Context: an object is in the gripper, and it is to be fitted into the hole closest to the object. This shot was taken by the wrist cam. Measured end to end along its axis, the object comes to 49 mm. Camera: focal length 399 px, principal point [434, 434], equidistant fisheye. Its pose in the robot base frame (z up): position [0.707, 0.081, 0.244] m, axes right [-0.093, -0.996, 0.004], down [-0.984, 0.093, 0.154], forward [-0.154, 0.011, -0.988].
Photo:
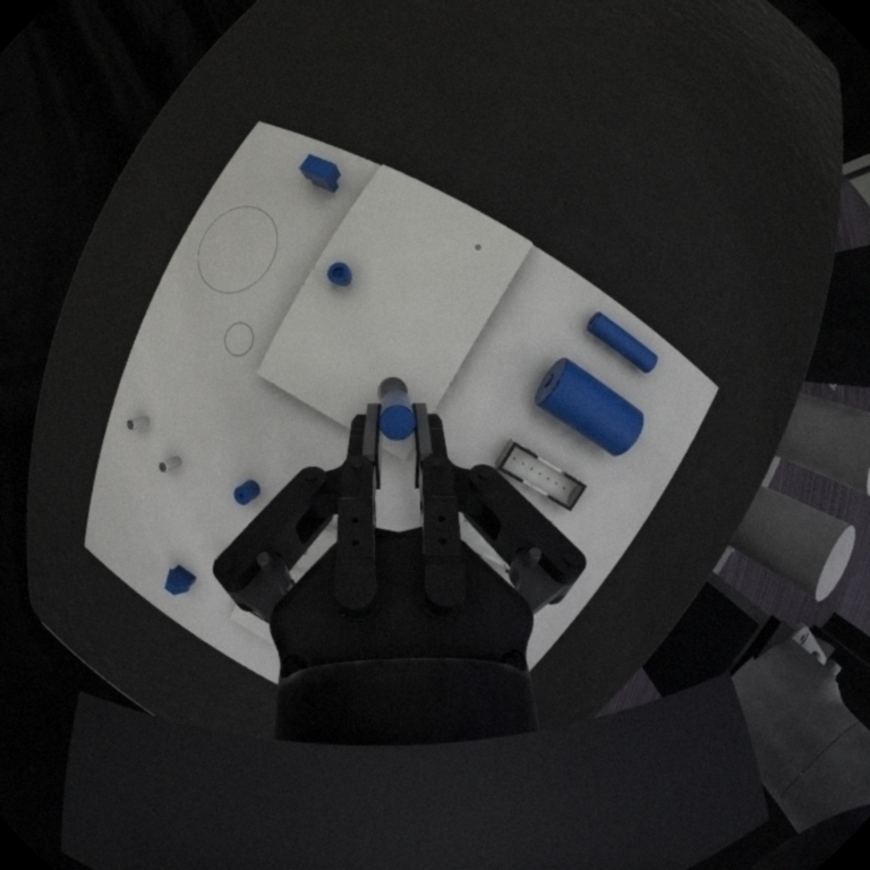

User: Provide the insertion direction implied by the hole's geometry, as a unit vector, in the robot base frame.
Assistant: [0.00, 0.00, -1.00]

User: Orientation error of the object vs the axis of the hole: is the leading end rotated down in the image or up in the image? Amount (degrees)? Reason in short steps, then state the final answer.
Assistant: Leading end at [396, 403]
30 mm back along its center line: [396, 414]
If it were straight, that would be at [390, 408]
The difference has a component of 6.1 px down in the image
At about 2.08 px/mm, that's 6.1 / 2.08 = 2.9 mm
Its back end leans asin(2.9 / 30) = 6° that way, so its leading end points up in the image
Answer: 6° up

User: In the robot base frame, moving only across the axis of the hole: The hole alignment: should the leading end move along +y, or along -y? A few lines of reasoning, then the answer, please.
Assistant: Move right ≈ -2.5 mm, along [-0.09, -1.00, 0.00]
Move down in the image ≈ -6.2 mm, along [-1.00, 0.09, 0.00]
y: -2.5 × -1.0 + -6.2 × 0.09 = 1.9 mm
Answer: +y

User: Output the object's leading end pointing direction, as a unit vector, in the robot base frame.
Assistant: [0.11, 0.09, -0.99]

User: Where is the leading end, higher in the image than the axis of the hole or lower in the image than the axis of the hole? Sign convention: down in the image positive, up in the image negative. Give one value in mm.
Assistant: 6.2

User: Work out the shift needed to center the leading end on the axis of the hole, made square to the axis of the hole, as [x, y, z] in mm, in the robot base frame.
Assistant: [6.4, 1.9, 0.0]

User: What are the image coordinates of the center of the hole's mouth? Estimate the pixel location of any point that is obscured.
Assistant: [392, 392]

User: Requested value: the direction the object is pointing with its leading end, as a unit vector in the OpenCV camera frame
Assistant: [-0.11, -0.25, 0.96]

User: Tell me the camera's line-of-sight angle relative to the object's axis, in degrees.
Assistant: 10

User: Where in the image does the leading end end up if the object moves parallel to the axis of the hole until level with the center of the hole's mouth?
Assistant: [396, 403]
